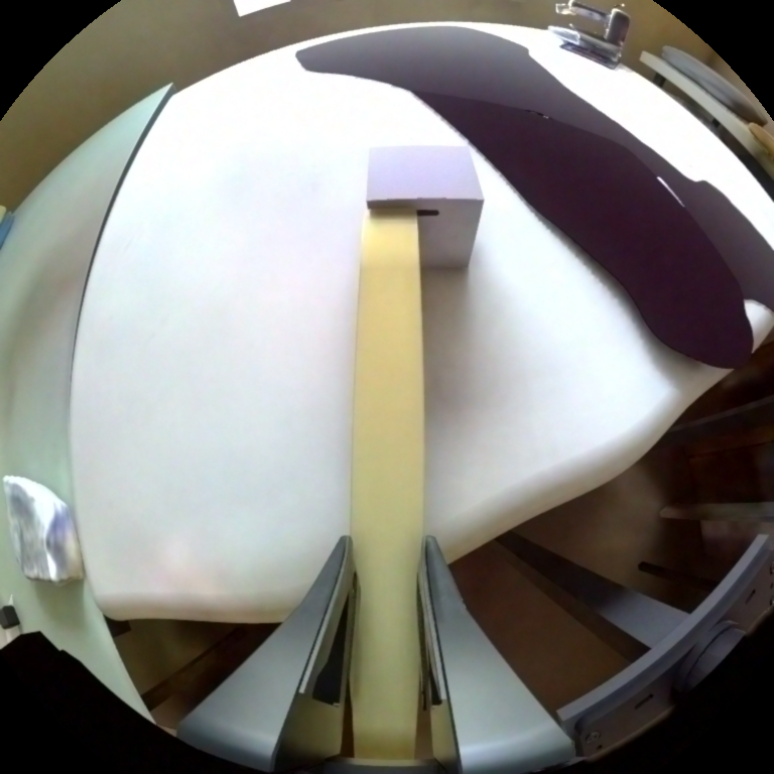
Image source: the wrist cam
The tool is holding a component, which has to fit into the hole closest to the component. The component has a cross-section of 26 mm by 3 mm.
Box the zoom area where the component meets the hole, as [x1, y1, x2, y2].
[280, 190, 470, 380]
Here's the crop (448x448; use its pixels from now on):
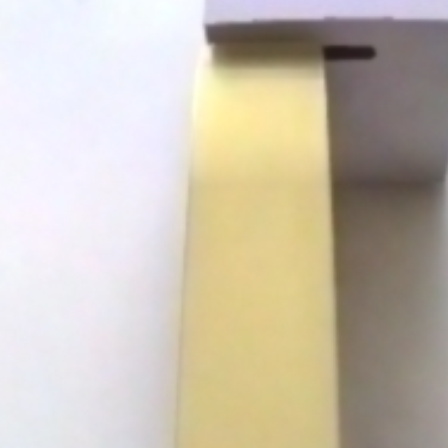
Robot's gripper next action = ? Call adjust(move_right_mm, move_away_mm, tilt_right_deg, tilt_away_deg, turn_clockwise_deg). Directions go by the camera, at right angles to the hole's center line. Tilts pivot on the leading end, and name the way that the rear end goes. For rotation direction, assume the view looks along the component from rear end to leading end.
adjust(10.9, 3.0, 1, 0, -1)
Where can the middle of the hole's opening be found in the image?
(311, 53)
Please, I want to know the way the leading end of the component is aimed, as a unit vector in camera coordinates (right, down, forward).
[0.01, -0.96, 0.27]
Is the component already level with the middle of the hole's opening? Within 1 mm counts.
Yes
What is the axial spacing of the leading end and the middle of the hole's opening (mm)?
0.6 mm
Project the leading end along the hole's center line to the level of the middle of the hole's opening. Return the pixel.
(260, 45)
